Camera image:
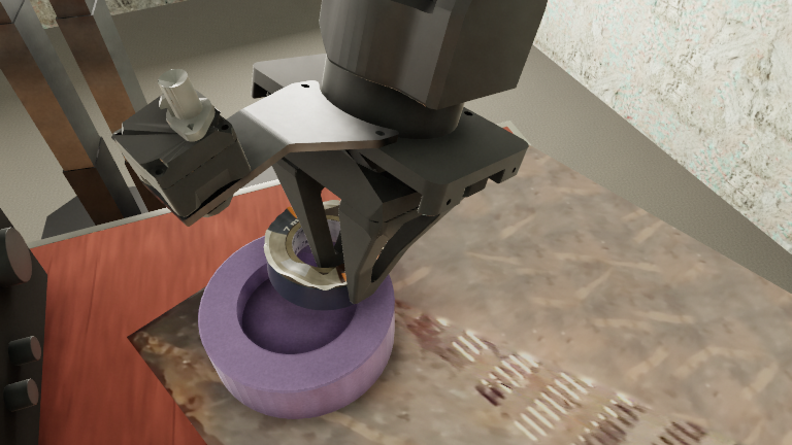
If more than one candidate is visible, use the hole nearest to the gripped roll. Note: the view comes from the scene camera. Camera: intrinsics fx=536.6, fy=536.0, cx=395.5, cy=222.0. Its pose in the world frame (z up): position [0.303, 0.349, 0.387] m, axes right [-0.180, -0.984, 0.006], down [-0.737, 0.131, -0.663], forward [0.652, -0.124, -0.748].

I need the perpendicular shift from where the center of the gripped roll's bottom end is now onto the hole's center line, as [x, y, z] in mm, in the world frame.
[-16.0, 16.7, 0.0]
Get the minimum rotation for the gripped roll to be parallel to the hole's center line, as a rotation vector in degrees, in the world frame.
[-5, -2, 0]
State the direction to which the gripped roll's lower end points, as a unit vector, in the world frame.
[-0.04, 0.09, -0.99]
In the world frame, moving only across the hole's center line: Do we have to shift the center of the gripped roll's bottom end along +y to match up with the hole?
yes
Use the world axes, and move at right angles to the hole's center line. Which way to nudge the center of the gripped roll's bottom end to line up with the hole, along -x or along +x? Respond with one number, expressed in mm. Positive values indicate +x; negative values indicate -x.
-16.0
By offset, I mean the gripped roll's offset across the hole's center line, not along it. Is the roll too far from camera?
Yes
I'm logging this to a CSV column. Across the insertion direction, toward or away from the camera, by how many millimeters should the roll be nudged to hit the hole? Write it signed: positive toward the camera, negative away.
14.7
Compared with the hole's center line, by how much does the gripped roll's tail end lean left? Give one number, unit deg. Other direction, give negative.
-5.6
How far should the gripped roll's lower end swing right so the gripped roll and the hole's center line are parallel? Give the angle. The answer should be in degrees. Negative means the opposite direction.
5.6
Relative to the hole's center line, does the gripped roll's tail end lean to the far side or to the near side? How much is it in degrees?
2.1° to the far side
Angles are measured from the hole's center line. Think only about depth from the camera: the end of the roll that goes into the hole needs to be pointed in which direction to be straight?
Away from the camera
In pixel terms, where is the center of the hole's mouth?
[297, 299]
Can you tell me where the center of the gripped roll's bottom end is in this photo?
[325, 264]
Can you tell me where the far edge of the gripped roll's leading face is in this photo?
[316, 224]
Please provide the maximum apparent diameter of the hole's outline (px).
123
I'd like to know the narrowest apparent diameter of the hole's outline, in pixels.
99
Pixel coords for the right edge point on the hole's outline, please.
[356, 287]
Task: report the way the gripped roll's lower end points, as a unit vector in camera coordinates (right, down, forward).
[-0.09, 0.70, 0.70]
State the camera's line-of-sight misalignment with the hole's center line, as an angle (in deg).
34.6
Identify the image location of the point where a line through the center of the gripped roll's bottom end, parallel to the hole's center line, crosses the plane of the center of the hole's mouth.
[326, 271]
